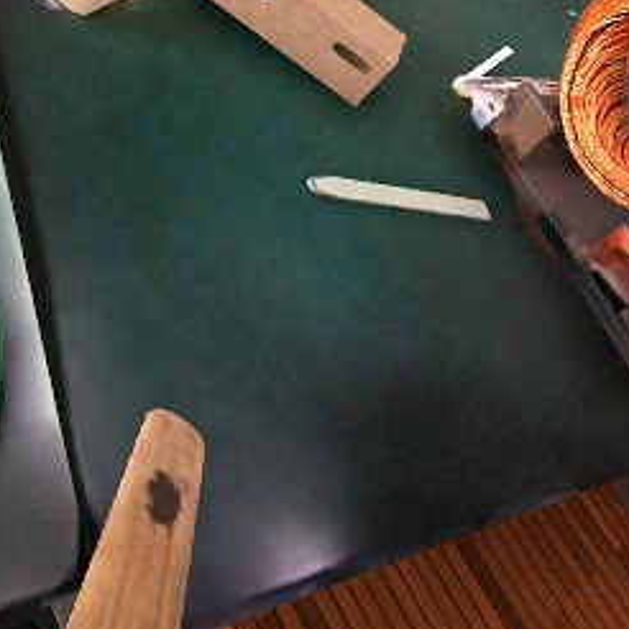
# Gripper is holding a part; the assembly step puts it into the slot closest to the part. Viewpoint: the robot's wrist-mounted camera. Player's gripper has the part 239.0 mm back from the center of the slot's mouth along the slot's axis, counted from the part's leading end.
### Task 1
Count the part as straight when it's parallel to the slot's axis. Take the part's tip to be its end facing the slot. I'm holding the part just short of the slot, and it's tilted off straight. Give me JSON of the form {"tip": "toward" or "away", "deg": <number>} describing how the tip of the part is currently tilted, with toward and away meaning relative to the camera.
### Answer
{"tip": "away", "deg": 28}
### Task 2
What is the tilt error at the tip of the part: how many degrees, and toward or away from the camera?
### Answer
28° away from the camera
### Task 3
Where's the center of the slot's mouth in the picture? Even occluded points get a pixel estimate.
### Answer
(351, 58)
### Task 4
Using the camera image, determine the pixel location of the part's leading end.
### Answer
(179, 419)
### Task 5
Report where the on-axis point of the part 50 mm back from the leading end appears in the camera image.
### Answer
(150, 530)
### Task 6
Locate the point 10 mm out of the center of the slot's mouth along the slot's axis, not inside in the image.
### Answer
(347, 67)
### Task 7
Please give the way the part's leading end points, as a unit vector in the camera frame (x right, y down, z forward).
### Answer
[0.03, -0.28, 0.96]
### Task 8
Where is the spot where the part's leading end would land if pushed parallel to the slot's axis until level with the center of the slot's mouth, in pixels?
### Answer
(349, 54)
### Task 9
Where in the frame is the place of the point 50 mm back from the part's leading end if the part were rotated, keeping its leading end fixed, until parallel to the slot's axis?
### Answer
(108, 570)
